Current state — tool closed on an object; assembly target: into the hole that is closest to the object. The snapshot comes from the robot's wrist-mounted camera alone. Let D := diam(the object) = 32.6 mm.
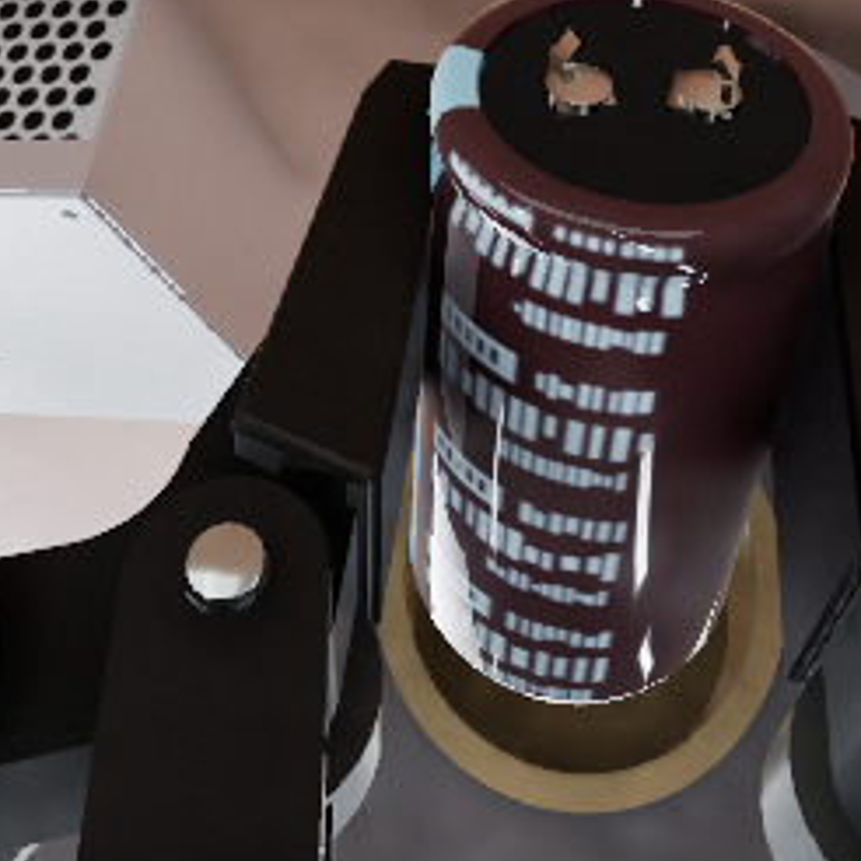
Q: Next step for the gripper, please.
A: Tilt the object's back end 3 degrees to the left and 21 degrees toward the bottom of the picture, pivoting on its leading end. Then push it straight in.
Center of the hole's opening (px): (580, 568)
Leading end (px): (567, 550)
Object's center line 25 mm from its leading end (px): (593, 392)
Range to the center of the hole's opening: 15.1 cm
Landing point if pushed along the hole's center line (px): (564, 567)
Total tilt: 21 degrees
